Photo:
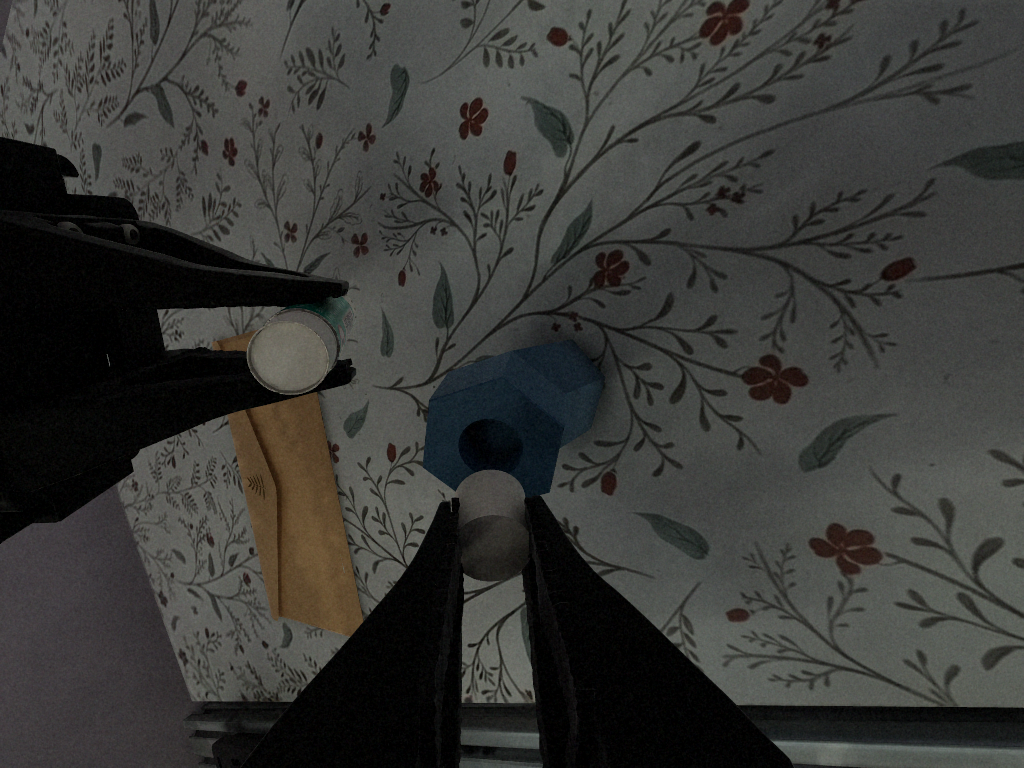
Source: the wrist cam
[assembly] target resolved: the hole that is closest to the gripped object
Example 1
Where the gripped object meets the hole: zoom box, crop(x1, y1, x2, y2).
crop(350, 370, 590, 610)
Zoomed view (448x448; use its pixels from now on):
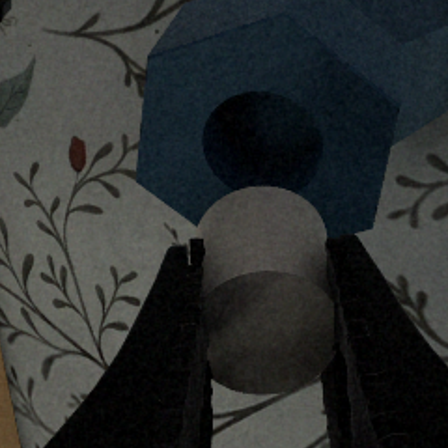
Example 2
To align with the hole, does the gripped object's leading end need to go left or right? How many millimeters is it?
4.1 mm left
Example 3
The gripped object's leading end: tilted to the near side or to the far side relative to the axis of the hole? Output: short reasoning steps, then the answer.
If it were straight, the gripped object would be seen about 37° from end-on
It's seen about 34° from end-on
Its back end leans 37 - 34 = 3° to the near side, so its leading end points to the far side
Answer: far side
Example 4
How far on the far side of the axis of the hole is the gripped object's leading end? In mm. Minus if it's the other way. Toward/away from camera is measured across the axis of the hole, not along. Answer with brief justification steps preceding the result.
Leading end at (261, 243), hole at (262, 146)
Gap along the axis ≈ 19.7 mm
Pushed straight in, it lands at (279, 174)
Its miss has a component of 21.8 px to the far side
Scale that way ≈ 5.1 px/mm
Offset = 21.8 / 5.1 = 4.3 mm
Answer: 4.3
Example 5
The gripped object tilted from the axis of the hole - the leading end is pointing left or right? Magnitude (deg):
10 degrees left
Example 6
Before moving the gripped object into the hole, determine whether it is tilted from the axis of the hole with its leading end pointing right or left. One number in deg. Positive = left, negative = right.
10
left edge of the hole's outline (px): (203, 129)
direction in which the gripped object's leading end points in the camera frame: [-0.07, -0.35, 0.94]
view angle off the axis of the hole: 31 degrees
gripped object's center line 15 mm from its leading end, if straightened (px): (243, 309)
